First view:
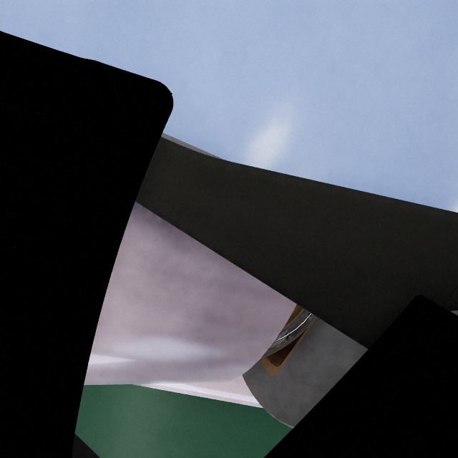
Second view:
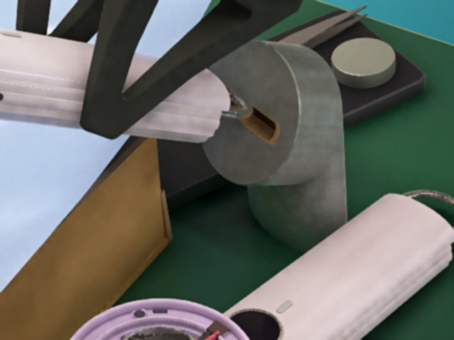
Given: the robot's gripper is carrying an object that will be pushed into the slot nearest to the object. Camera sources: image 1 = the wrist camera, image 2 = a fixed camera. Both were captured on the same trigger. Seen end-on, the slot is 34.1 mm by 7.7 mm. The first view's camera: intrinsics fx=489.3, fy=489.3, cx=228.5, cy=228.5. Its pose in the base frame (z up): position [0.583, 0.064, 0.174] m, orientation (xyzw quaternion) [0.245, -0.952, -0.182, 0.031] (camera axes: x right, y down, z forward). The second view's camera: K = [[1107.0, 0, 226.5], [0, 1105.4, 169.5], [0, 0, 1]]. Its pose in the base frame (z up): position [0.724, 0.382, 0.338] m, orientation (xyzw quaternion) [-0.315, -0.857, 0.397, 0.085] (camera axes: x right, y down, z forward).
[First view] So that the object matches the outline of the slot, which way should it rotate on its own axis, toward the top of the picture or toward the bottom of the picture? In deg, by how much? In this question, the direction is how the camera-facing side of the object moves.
2 degrees down
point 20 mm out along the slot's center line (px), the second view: (207, 111)
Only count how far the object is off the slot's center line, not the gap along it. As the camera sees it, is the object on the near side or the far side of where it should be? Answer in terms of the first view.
the near side
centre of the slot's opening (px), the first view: (304, 309)
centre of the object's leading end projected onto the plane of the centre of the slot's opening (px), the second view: (245, 102)
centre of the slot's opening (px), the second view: (245, 112)
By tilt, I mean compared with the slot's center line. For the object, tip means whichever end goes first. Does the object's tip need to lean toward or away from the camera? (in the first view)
It needs to lean toward the camera.
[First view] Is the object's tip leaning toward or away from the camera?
It's leaning away from the camera.
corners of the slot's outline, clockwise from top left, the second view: (222, 84), (277, 124), (270, 142), (215, 101)
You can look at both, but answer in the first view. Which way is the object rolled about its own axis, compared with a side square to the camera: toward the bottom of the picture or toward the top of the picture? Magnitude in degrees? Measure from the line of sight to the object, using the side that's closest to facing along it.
33 degrees down
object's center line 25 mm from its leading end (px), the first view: (242, 301)
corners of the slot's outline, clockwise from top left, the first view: (333, 244), (353, 263), (276, 371), (261, 348)
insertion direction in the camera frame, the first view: [0.76, 0.19, 0.62]
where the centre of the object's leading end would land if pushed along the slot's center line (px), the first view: (317, 312)
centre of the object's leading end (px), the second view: (244, 102)
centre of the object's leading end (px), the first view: (315, 311)
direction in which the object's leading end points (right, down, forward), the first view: [0.71, 0.20, 0.68]
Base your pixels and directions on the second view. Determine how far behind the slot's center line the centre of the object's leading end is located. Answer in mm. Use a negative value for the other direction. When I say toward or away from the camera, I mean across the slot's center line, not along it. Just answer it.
0
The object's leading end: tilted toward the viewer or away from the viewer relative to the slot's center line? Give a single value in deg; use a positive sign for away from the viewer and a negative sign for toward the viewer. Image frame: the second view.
-1
